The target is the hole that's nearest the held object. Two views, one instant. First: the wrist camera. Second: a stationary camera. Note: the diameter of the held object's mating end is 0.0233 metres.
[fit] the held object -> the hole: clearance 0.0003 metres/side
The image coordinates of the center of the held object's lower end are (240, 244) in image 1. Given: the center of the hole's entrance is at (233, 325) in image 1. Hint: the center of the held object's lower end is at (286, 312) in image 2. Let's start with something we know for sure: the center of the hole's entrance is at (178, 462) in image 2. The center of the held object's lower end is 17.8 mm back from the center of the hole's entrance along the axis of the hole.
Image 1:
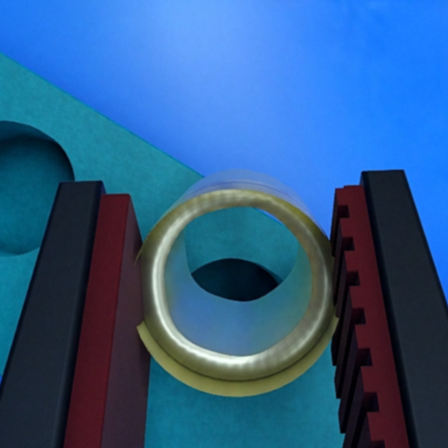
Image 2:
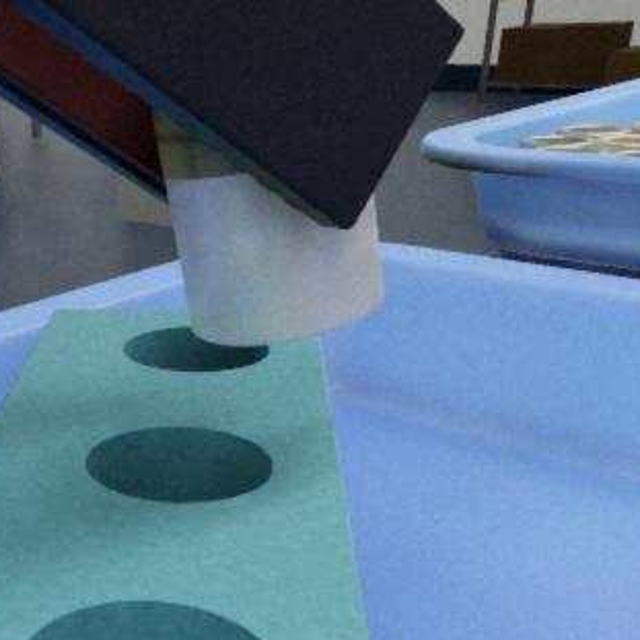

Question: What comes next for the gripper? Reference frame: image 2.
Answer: Tilt the held object's rear end 11° right, pivoting on its leading end. Shift the held object 12.3 mm left and 7.4 mm towards the camera. Then guide it straight in.

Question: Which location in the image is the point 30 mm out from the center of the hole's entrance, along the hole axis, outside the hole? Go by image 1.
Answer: (246, 352)

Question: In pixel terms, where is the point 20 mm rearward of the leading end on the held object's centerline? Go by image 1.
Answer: (238, 273)

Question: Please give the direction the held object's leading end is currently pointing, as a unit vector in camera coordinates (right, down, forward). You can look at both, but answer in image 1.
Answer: [-0.01, -0.09, 1.00]

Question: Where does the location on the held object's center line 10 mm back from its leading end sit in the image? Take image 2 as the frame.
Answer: (275, 234)

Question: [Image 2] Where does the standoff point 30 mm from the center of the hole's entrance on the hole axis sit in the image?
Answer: (185, 228)

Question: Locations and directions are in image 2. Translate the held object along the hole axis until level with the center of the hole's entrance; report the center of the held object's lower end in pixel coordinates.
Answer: (276, 443)

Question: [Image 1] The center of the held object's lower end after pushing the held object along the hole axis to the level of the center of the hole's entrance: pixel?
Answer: (233, 244)

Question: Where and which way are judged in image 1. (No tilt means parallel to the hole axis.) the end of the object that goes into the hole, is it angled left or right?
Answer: right

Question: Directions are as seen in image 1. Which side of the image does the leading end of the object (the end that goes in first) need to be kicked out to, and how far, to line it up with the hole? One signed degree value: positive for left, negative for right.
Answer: 5°
